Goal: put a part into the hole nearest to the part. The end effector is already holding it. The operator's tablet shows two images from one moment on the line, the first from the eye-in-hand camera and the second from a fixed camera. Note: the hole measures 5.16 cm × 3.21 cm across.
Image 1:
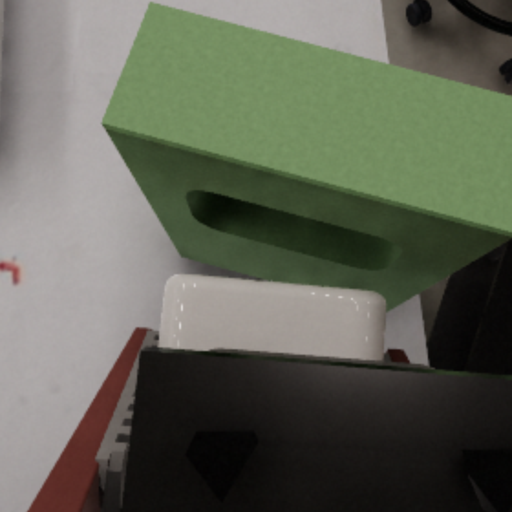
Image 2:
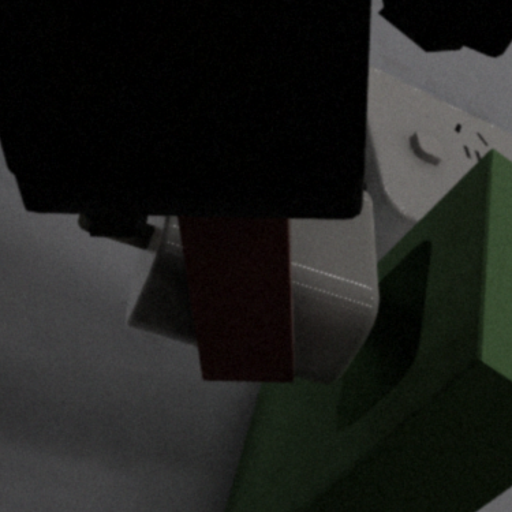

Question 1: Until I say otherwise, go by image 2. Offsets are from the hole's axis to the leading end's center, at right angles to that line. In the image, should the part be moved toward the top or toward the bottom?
Bottom

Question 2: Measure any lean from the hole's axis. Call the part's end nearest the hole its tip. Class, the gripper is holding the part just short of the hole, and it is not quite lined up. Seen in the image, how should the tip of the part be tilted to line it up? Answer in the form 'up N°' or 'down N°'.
down 15°

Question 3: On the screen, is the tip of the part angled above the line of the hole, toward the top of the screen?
Yes

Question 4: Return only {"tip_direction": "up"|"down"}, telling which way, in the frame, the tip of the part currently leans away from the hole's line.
{"tip_direction": "up"}

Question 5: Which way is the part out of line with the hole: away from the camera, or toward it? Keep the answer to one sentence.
It is out of line toward the camera.

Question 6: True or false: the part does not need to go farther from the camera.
False
